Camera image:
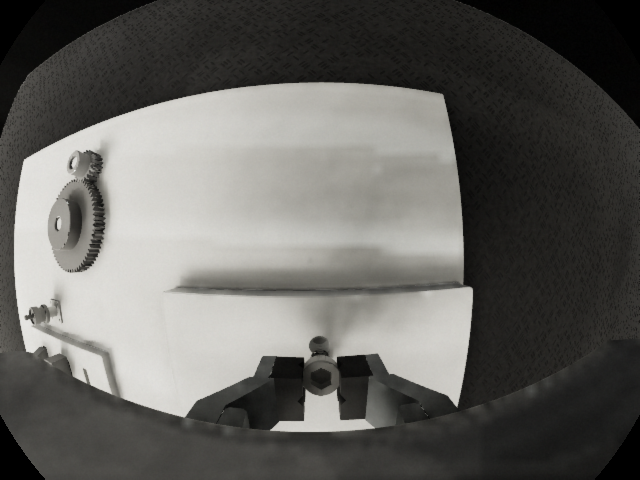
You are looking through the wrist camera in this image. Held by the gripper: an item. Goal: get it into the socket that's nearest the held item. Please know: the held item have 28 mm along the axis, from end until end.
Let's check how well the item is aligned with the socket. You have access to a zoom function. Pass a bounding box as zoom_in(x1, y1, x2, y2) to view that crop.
zoom_in(280, 310, 390, 420)
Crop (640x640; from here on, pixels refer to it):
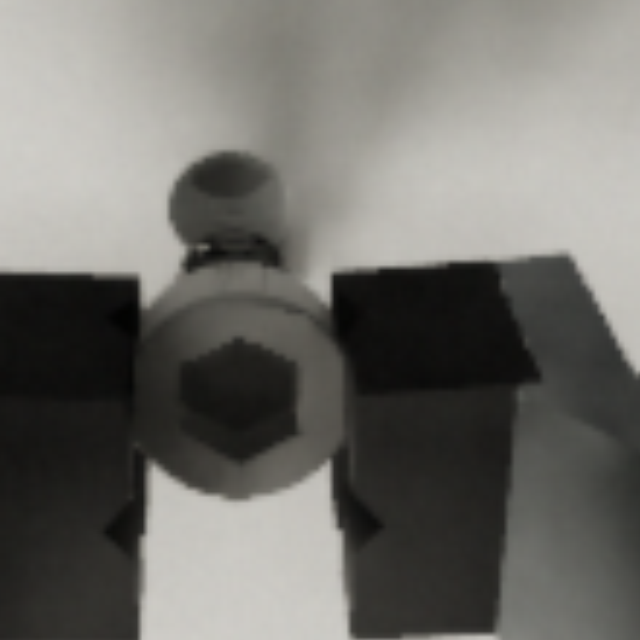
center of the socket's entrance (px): [229, 208]
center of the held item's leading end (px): [232, 280]
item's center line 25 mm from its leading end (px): [238, 383]
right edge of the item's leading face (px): [289, 277]
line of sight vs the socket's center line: 21.8°
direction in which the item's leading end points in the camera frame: [-0.01, 0.22, 0.98]
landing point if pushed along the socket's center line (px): [232, 268]
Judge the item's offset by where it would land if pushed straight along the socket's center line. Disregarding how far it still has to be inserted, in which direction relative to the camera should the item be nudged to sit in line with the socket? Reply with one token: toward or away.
toward
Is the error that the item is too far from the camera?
Yes
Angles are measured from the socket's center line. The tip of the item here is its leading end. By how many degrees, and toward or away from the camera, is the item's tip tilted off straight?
10.1 degrees, away from the camera.
